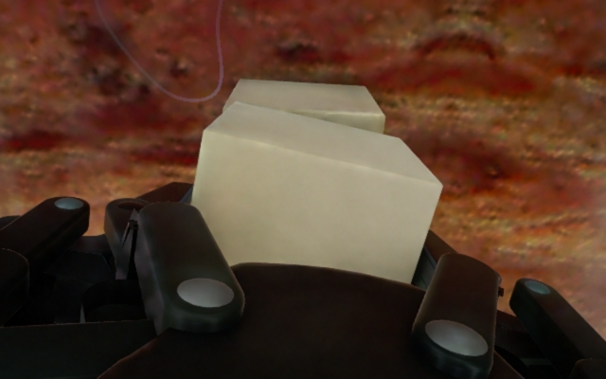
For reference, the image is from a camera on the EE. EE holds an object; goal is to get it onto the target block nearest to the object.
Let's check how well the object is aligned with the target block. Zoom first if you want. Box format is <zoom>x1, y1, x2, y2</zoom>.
<zoom>140, 30, 480, 370</zoom>
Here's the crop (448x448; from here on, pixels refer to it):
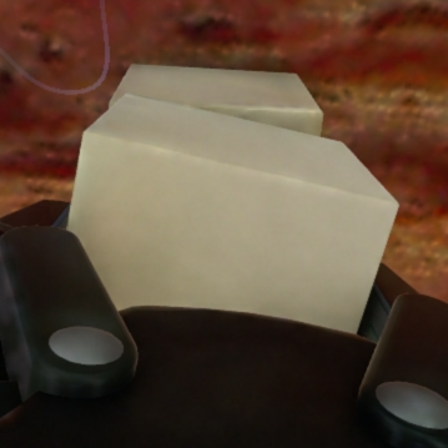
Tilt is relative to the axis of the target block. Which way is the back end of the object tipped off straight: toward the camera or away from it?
The back end is tipped toward the camera.
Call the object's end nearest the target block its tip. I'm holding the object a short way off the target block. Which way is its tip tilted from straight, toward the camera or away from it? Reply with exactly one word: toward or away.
away
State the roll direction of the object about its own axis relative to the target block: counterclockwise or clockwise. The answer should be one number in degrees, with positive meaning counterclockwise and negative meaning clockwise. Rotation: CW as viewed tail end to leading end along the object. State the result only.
-10
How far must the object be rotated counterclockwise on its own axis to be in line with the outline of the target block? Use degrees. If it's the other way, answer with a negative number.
10
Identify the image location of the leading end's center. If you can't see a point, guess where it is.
(211, 219)
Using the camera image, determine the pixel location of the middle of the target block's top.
(210, 207)
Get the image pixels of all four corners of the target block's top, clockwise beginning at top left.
(107, 98), (325, 111), (301, 303), (107, 294)
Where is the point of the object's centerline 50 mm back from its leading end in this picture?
(209, 293)
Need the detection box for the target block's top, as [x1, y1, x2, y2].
[107, 98, 325, 303]
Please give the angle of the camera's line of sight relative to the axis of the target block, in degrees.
22°
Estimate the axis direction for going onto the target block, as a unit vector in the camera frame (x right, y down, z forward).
[-0.01, -0.37, 0.93]
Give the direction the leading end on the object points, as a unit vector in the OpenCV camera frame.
[0.00, -0.30, 0.96]
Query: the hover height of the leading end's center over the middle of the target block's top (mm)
8 mm
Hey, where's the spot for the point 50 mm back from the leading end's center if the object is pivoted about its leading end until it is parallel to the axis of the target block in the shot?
(212, 310)
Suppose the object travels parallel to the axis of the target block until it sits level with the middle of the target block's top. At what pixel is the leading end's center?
(211, 208)
